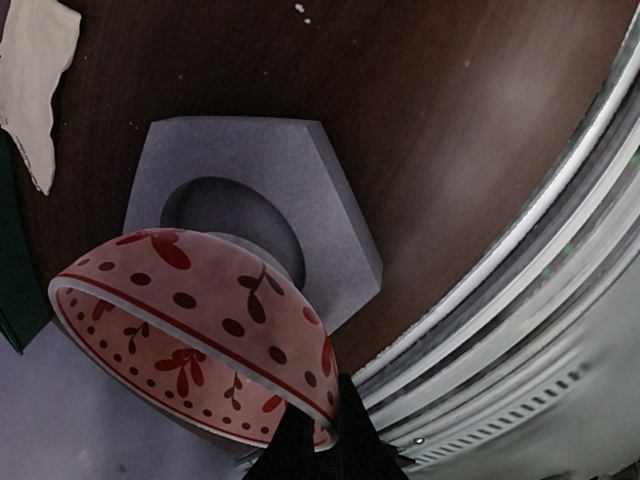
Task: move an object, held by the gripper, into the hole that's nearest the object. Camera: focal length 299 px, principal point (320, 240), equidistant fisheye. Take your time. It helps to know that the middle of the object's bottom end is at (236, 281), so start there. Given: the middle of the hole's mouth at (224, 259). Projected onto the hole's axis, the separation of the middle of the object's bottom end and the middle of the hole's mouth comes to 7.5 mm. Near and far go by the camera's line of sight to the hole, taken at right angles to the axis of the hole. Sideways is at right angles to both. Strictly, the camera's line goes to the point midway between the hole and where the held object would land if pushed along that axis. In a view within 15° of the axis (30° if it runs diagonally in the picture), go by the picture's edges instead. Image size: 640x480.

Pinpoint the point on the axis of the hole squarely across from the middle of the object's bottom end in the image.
(216, 267)
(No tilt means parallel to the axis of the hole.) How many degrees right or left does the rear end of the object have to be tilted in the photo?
8.2° left.
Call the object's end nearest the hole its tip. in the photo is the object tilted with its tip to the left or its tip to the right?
left
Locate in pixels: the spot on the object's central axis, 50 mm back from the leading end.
(184, 379)
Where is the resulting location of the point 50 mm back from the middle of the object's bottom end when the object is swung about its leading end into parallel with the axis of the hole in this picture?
(173, 363)
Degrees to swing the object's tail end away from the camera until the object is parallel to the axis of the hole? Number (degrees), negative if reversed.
-8.2
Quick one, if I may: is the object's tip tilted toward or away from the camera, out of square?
Toward
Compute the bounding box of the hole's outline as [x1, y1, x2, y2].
[159, 177, 305, 323]
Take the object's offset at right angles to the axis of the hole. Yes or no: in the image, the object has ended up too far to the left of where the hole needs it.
No
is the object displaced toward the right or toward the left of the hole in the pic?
toward the right
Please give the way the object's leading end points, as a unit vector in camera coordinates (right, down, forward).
[0.22, -0.62, 0.75]
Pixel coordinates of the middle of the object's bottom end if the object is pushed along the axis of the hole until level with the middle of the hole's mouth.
(243, 272)
